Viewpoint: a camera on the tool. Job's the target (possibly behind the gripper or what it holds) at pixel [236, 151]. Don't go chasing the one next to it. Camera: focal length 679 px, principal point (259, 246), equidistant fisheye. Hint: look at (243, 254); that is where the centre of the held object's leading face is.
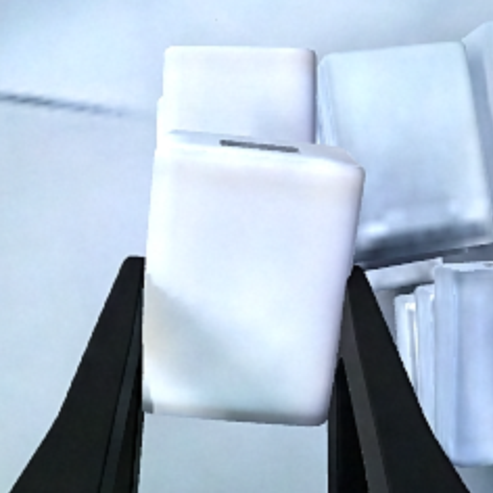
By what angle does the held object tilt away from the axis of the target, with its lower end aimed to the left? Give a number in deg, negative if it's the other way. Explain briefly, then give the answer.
Lower end at (243, 254)
20 mm back along its center line: (246, 294)
If it were straight, that would be at (244, 262)
The difference has a component of 2.2 px to the right
At about 6.17 px/mm, that's 2.2 / 6.17 = 0.4 mm
Its tail end leans asin(0.4 / 20) = 1° that way, so its lower end points to the left
Final answer: +1
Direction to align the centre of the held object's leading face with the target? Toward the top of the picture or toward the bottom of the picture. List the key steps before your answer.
Lower end at (243, 254), target at (236, 151)
Gap along the axis ≈ 12.8 mm
Pushed straight on, it lands at (243, 250)
Its miss has a component of 99.0 px toward the bottom of the picture
Scale that way ≈ 4.78 px/mm
Offset = 99.0 / 4.78 = 20.7 mm
Final answer: Up
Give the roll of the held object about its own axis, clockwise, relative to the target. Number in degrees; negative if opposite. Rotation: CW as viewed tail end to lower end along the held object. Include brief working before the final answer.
Across its lower end, its midline runs from (158, 246) to (327, 262)
Matched to the target, that would run from (158, 255) to (328, 253)
So it's rolled about 6° clockwise
Final answer: +6
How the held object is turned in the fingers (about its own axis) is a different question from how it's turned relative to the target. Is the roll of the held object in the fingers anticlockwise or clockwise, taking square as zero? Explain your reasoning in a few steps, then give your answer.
Across its lower end, its midline runs from (158, 246) to (327, 262)
Square in the fingers, that would run from (158, 250) to (328, 258)
So it's rolled about 3° clockwise
Final answer: Clockwise
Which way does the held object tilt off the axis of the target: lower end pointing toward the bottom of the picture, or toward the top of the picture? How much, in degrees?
Up, 16°
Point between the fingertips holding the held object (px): (242, 275)
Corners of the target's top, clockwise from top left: (162, 48), (309, 47), (312, 258), (163, 260)
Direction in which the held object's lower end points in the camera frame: [-0.04, -0.32, 0.95]
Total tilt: 16°
